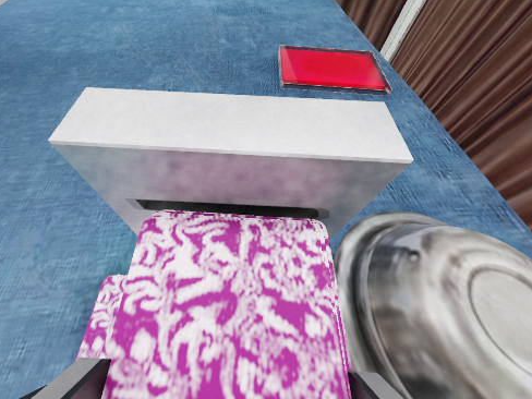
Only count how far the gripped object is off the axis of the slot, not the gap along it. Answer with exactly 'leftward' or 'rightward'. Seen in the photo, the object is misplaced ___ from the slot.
rightward

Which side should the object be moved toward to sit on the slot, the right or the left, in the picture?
left

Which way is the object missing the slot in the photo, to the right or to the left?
It's missing it to the right.

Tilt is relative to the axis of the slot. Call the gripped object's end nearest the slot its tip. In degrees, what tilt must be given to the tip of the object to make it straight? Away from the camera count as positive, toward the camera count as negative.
+2°

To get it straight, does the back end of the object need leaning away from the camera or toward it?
Toward the camera
